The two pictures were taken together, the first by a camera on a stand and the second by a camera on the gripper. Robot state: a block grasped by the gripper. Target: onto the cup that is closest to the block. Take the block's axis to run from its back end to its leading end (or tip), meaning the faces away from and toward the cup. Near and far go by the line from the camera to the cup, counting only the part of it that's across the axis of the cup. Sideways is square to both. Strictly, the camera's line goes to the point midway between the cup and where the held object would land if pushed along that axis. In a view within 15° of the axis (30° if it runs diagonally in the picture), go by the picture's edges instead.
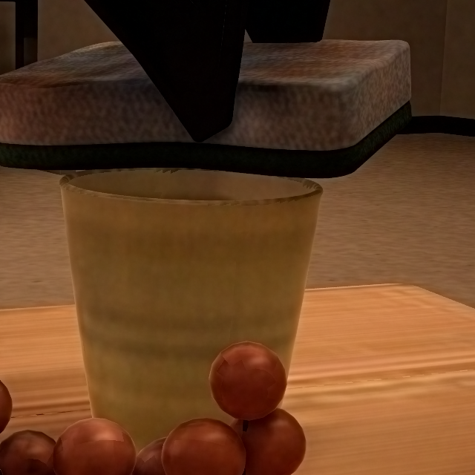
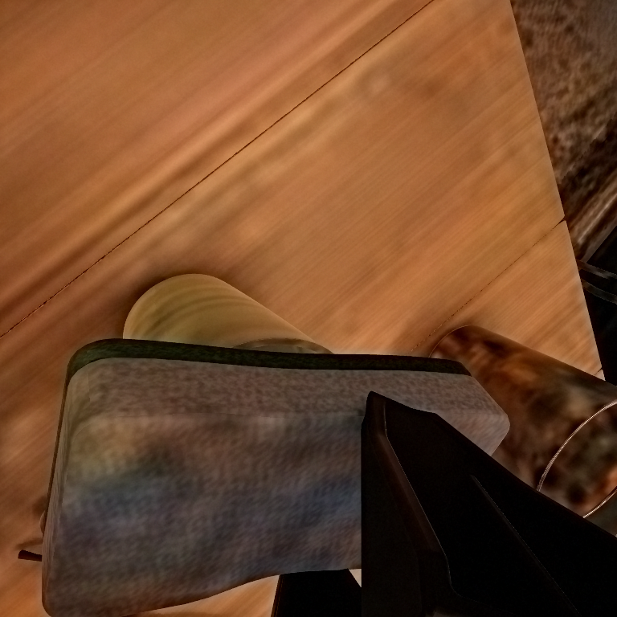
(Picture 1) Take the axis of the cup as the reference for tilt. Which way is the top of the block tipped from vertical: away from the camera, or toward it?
toward

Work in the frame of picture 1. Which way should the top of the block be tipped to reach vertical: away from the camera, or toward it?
away

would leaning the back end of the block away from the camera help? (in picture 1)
yes

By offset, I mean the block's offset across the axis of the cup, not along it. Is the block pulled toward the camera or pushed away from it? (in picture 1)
pushed

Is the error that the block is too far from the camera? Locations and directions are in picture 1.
Yes

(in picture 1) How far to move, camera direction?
9.7 mm toward the camera.

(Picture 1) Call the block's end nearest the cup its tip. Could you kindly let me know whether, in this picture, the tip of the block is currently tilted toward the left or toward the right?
The tip is tilted toward the right.

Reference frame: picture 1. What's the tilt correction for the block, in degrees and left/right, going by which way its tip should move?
7° left

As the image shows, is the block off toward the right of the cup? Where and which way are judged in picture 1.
Yes
